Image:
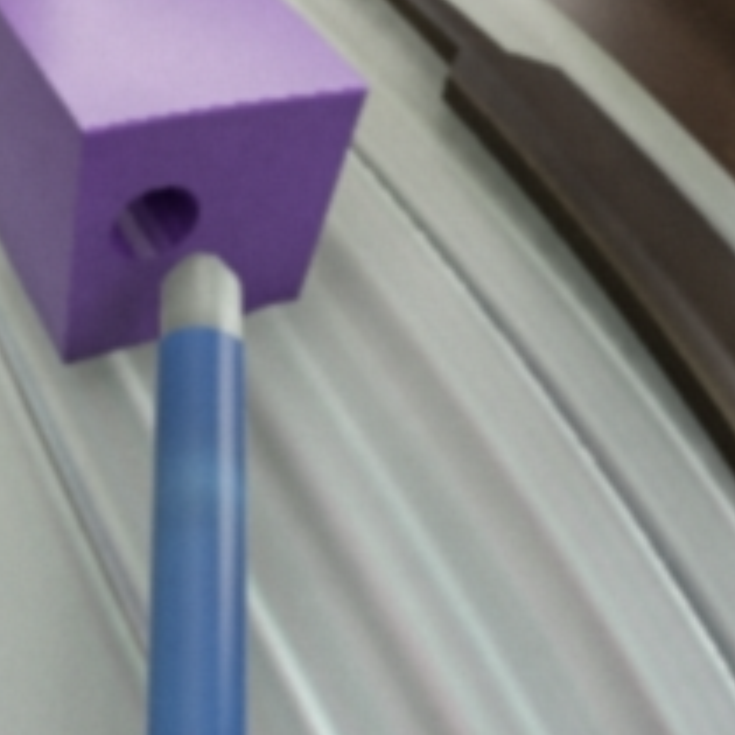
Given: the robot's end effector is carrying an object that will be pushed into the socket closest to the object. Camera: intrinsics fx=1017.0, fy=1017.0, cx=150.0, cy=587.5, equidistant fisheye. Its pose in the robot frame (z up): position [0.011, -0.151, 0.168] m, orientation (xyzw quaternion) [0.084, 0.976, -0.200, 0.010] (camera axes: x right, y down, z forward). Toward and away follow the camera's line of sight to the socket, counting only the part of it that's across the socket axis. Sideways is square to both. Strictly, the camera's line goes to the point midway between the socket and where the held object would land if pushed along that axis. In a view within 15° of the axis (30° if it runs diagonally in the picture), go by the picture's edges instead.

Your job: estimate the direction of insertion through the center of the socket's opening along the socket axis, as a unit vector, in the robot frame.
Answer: [0.27, -0.96, 0.00]
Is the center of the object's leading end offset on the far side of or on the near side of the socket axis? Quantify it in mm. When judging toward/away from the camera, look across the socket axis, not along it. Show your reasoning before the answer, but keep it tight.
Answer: Leading end at (200, 266), socket at (155, 224)
Gap along the axis ≈ 12.5 mm
Pushed straight in, it lands at (156, 200)
Its miss has a component of 19.8 px to the near side
Scale that way ≈ 5.03 px/mm
Offset = 19.8 / 5.03 = 3.9 mm
Answer: Near side, 3.9 mm
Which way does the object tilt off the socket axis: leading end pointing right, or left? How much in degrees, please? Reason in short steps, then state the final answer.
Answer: Leading end at (200, 266)
30 mm back along its center line: (199, 496)
If it were straight, that would be at (326, 462)
The difference has a component of 125.5 px left
At about 9.52 px/mm, that's 125.5 / 9.52 = 13.2 mm
Its tail end leans asin(13.2 / 30) = 26° that way, so its leading end points right
Answer: Right, 26°
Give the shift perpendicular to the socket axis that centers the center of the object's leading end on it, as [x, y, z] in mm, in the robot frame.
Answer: [0.4, 0.1, -4.3]
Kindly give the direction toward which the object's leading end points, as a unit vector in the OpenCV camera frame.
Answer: [0.03, -0.95, 0.33]
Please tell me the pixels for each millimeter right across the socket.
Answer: 7.8
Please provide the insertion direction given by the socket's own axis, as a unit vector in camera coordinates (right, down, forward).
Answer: [-0.42, -0.83, 0.37]
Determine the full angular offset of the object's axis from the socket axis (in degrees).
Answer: 27°
